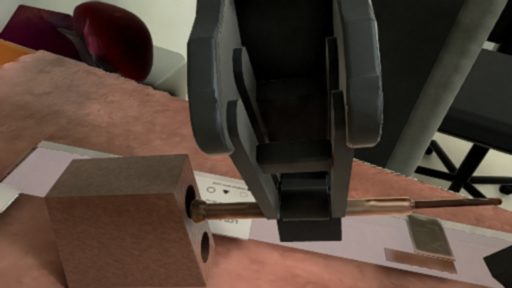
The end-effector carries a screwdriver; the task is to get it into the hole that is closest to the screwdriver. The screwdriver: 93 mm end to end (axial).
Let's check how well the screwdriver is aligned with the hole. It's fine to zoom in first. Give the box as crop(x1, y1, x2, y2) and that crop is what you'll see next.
crop(170, 140, 290, 260)
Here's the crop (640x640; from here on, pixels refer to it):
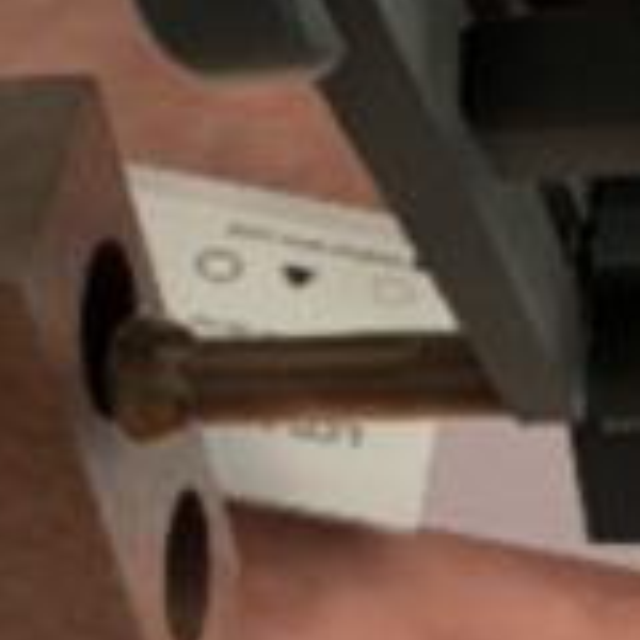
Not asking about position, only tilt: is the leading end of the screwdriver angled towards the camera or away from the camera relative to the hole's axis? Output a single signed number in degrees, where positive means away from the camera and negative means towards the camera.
+1
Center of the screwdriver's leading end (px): (125, 379)
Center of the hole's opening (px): (110, 328)
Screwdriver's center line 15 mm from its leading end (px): (363, 371)
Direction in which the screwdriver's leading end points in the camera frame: [-0.99, 0.06, 0.16]
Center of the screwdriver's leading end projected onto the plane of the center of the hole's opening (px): (109, 379)
